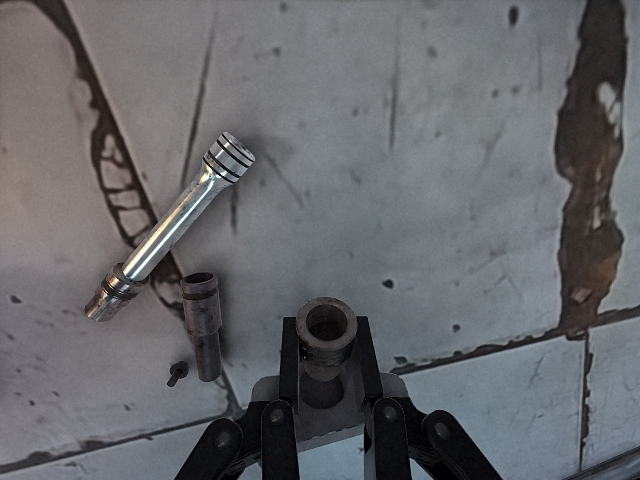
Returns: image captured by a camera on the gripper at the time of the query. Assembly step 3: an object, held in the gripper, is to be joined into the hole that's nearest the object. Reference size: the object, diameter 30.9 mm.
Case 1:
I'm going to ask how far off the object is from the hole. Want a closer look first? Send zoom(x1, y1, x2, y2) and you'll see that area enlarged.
zoom(240, 310, 370, 440)
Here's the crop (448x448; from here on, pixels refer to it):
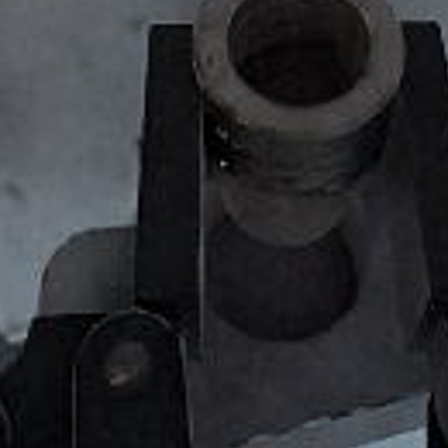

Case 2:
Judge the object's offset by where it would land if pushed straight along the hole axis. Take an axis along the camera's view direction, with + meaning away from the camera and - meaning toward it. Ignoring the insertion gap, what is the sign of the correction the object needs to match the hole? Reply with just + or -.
-

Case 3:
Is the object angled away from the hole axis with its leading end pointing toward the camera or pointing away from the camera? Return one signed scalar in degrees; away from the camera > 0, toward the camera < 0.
-5.2

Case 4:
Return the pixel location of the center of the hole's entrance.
(280, 235)

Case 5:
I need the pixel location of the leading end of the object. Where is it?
(285, 178)

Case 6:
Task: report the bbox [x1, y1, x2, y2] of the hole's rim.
[189, 143, 372, 342]

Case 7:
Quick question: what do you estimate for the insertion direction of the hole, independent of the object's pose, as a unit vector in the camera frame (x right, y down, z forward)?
[-0.04, 0.73, 0.69]

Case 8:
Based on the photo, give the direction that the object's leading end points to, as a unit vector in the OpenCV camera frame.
[-0.04, 0.79, 0.62]

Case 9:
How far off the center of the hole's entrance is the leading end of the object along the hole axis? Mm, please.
6.0 mm

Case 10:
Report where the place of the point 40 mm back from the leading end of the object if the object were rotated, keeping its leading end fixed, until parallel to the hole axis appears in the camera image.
(297, 68)

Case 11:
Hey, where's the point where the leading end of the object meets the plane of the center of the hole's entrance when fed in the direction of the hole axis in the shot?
(283, 191)

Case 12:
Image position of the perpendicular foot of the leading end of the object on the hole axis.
(282, 223)

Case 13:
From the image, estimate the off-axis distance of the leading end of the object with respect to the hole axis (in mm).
7.3 mm
